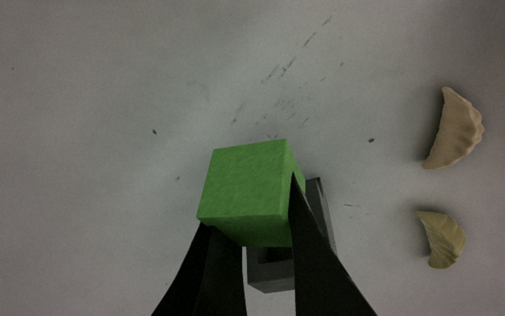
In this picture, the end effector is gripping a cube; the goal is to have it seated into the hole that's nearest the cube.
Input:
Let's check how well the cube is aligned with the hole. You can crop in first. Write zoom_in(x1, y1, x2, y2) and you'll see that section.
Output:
zoom_in(200, 150, 360, 310)
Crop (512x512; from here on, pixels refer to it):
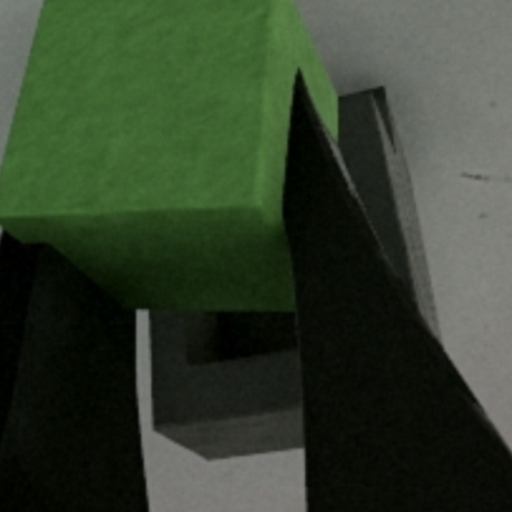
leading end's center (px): (225, 202)
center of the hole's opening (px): (269, 258)
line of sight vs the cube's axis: 31.2°
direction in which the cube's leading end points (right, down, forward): [0.37, 0.57, 0.74]
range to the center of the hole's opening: 16.8 cm
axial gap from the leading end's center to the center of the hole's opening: 36.2 mm
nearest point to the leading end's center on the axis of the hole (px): (203, 175)
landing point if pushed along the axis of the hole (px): (288, 282)

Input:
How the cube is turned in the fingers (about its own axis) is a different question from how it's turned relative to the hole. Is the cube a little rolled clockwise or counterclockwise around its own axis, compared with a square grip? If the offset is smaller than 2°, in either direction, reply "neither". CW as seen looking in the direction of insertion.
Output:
clockwise

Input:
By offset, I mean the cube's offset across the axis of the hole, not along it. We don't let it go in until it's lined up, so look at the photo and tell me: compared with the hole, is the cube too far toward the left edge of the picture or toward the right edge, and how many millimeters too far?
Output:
Toward the right edge, 3.3 mm

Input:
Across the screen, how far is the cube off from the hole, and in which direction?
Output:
3.3 mm to the right

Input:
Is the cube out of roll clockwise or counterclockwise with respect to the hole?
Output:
clockwise

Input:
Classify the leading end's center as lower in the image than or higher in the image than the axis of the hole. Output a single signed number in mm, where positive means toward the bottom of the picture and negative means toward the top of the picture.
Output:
5.0
